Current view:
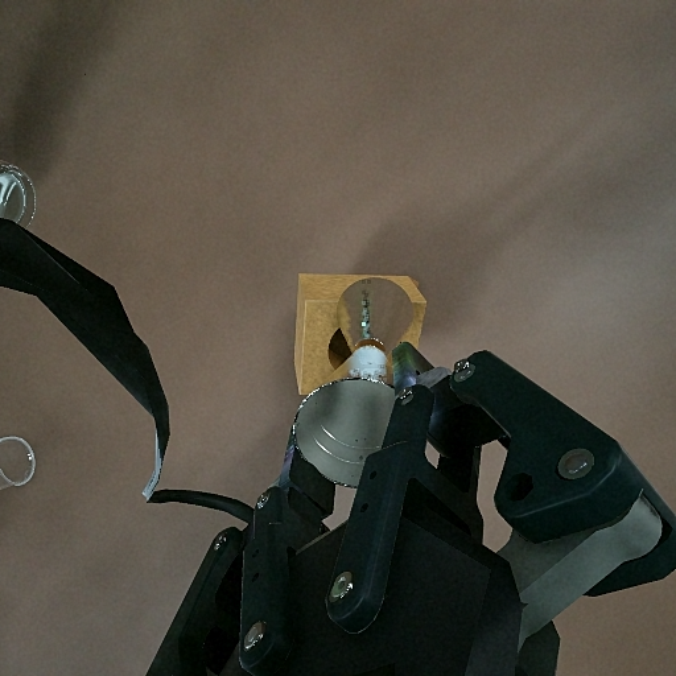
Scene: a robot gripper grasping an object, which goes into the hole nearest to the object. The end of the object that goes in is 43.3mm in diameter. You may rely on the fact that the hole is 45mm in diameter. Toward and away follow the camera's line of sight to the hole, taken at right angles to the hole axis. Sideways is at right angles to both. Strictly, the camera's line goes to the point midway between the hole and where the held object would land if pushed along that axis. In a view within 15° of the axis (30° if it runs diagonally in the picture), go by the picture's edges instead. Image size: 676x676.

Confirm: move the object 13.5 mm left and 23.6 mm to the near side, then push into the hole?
No. That move goes the wrong way. Tilt the object's back end 13 degrees right and 11 degrees to the far side, pivoting on its leading end. Shift the object 13.5 mm left and 23.6 mm to the far side. Then guide it straight in.
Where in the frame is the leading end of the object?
(374,314)
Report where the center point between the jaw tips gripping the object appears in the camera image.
(359,398)
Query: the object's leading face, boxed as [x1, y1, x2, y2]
[336, 277, 413, 348]
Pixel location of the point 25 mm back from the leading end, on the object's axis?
(372,332)
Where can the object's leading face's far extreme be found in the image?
(387,347)
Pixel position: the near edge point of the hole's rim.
(351,319)
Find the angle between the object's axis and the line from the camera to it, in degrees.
22
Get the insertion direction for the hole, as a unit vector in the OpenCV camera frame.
[-0.16, -0.49, 0.86]
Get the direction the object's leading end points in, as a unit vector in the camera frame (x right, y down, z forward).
[0.11, -0.42, 0.90]
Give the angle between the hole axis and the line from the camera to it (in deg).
33
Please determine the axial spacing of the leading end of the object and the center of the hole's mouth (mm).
7.1
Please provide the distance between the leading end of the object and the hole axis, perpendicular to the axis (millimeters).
27.2
